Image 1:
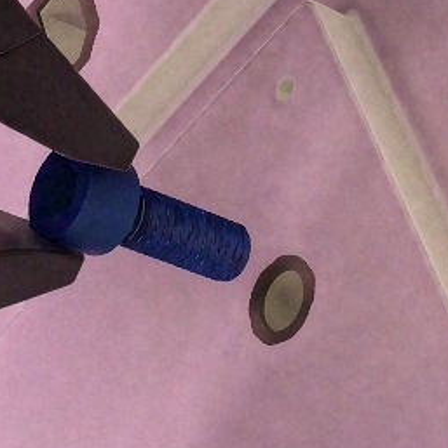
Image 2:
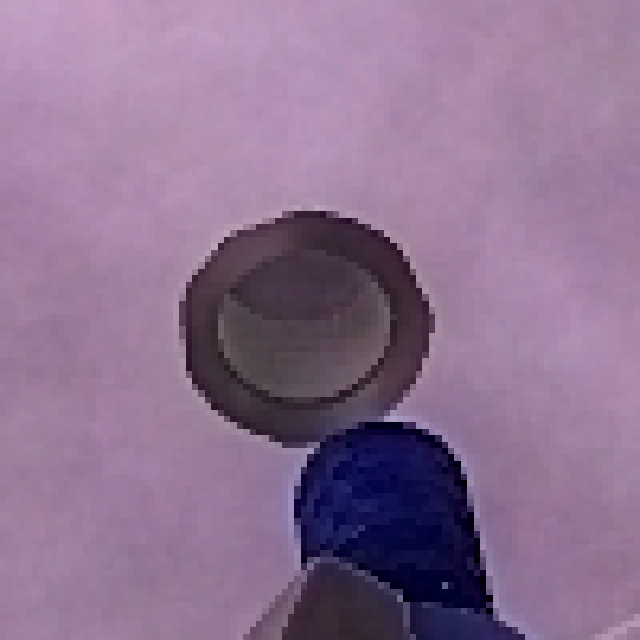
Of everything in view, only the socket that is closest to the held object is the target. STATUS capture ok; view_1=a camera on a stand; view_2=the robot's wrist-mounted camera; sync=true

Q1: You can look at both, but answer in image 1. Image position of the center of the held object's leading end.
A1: (230, 253)
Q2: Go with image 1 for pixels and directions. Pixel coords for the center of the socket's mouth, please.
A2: (281, 299)
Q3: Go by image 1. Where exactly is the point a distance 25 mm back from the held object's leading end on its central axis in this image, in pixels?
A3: (79, 200)
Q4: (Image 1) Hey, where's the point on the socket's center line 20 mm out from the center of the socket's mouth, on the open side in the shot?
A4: (168, 262)
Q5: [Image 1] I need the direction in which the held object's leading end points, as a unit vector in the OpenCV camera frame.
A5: [0.74, 0.28, 0.61]
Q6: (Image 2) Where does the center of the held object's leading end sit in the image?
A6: (379, 491)
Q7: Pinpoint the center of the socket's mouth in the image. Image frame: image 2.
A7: (305, 330)
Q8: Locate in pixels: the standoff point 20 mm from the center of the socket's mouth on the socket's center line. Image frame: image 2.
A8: (326, 531)
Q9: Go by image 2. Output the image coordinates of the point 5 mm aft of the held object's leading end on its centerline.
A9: (387, 545)
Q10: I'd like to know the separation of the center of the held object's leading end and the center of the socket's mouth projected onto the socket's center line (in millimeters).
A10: 11.9 mm
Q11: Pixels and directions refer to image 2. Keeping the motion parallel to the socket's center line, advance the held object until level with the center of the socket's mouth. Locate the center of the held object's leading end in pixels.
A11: (364, 375)
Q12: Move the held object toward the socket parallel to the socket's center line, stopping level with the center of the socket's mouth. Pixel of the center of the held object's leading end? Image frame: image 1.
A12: (295, 275)
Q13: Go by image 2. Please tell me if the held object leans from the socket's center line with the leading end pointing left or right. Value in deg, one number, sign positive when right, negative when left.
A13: 0
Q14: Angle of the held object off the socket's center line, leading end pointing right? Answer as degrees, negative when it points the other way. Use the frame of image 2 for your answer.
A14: 0
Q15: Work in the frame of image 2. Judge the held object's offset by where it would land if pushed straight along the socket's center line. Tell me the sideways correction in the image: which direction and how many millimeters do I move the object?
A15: Left, 2.7 mm
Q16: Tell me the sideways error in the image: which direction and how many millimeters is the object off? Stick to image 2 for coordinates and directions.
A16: Right, 2.7 mm
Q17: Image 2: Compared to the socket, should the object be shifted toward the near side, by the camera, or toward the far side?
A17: Toward the near side, 2.9 mm.
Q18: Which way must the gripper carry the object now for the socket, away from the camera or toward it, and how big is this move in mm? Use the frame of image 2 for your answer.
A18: Toward the camera, 2.9 mm.
